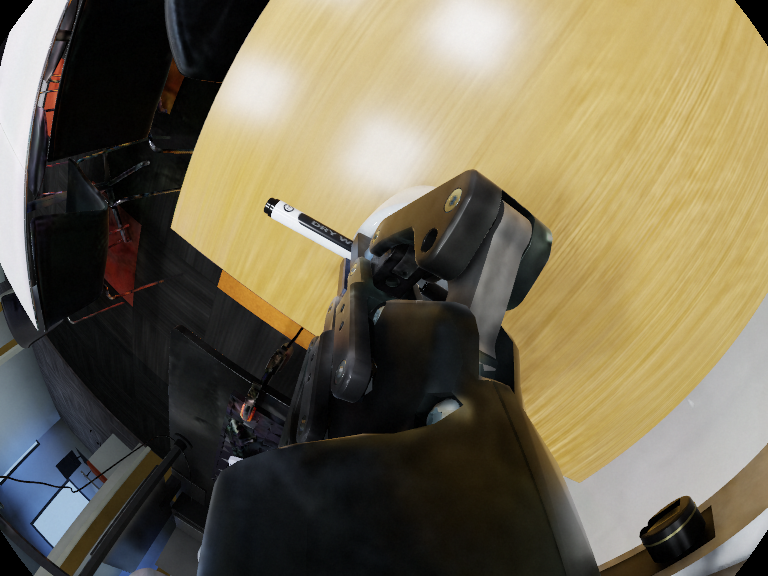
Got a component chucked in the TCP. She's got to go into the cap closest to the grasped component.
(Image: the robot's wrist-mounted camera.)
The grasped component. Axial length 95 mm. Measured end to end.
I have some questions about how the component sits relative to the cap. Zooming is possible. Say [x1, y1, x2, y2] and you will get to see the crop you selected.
[370, 230, 470, 330]
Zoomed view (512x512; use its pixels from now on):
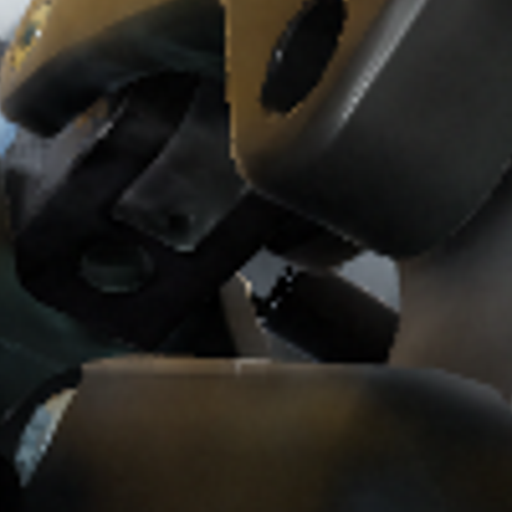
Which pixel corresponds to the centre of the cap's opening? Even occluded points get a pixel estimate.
[279, 287]
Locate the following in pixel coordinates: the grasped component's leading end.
[273, 316]
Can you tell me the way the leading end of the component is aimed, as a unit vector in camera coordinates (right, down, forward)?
[0.86, 0.48, 0.17]
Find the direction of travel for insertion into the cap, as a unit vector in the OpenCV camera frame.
[0.86, 0.52, 0.03]
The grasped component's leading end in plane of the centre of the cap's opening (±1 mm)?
yes
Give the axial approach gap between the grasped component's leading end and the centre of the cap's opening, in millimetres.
0 mm
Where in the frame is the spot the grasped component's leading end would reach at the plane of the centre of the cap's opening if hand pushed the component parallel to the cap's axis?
[273, 317]
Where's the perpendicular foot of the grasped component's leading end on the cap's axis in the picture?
[278, 287]
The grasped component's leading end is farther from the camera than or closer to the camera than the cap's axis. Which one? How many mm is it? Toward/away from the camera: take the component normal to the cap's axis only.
Can't tell exactly from this view: somewhere between 14 mm closer and 3 mm farther. I'd look again from closer, or from another side.
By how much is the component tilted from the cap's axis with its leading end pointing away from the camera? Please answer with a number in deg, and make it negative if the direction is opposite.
8
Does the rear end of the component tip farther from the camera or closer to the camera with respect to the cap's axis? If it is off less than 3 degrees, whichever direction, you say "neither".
closer
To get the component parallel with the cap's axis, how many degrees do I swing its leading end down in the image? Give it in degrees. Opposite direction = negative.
2
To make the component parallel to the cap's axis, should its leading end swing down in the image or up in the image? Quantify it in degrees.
down, 2 degrees
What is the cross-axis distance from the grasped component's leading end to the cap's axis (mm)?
9 mm
